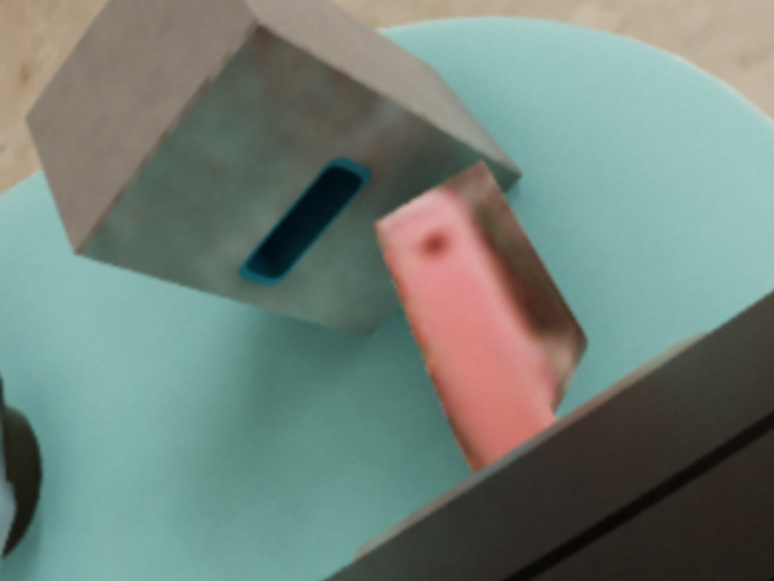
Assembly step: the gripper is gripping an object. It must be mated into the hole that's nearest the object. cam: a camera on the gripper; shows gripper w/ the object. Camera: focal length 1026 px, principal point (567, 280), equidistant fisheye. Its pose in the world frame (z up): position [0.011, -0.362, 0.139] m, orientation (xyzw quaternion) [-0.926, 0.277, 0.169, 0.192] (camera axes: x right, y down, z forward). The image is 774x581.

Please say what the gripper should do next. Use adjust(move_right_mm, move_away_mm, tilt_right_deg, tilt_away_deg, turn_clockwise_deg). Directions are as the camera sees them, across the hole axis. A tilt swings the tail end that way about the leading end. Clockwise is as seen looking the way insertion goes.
adjust(-16.1, -5.8, 8, 2, -23)
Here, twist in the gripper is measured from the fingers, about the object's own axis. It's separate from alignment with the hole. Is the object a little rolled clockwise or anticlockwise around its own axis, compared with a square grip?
Clockwise
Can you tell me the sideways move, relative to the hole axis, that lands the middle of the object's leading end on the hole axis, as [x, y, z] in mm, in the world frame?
[-13.5, -1.9, 10.3]
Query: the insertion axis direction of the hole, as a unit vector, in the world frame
[-0.14, 0.99, 0.00]
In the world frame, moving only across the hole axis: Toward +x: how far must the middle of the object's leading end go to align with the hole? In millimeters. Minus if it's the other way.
-13.5
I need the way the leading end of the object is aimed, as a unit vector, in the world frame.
[-0.02, 1.00, -0.08]
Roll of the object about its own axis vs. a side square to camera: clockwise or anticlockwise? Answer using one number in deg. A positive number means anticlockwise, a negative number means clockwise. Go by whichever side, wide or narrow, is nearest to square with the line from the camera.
0
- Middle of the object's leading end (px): (429, 197)
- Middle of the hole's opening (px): (303, 224)
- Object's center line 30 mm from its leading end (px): (519, 369)
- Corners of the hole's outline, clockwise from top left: (332, 162), (367, 179), (278, 280), (241, 269)
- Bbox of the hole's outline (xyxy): [241, 162, 367, 280]
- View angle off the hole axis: 51°
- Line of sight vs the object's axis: 51°
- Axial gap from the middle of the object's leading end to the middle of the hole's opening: 4.0 mm
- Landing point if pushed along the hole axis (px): (415, 178)
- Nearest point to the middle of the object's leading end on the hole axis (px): (316, 243)
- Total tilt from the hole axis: 8°
